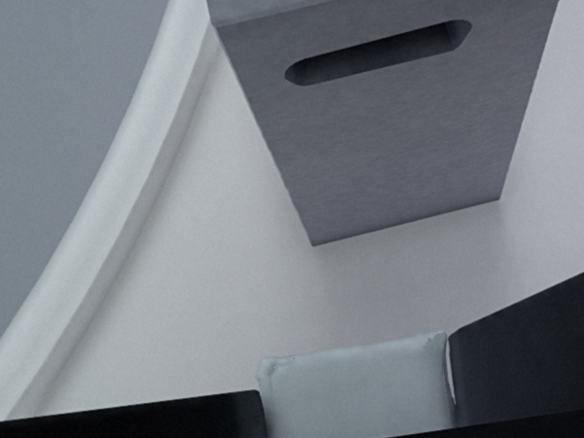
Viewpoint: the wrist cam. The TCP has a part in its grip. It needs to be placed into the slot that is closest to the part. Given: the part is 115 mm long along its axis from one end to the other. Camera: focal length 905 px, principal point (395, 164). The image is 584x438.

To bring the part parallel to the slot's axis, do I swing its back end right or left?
Right

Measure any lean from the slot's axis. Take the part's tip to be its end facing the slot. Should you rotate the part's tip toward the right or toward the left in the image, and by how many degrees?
Toward the left, 6°

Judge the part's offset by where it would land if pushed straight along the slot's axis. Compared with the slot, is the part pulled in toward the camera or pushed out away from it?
Pushed out

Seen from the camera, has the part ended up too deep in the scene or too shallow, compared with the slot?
Too deep

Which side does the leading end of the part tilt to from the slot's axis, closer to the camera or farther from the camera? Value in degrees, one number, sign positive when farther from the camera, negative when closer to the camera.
4

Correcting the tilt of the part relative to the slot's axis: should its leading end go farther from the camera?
No
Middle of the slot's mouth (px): (378, 53)
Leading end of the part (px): (350, 342)
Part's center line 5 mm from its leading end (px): (355, 385)
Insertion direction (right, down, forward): [-0.25, -0.91, 0.32]
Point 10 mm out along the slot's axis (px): (398, 125)
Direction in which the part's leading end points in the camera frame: [-0.13, -0.91, 0.40]
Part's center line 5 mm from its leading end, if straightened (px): (360, 384)
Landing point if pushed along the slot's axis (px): (289, 84)
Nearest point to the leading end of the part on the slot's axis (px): (449, 312)
